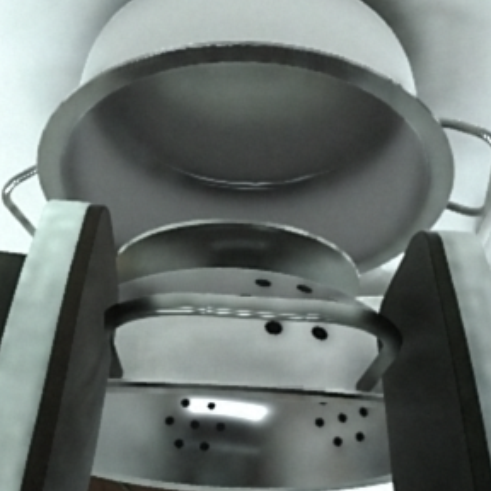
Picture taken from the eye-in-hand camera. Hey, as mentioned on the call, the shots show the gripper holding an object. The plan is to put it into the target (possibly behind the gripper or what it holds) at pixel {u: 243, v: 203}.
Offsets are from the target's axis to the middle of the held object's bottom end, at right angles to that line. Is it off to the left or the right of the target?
left

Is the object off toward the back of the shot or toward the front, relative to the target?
Toward the back
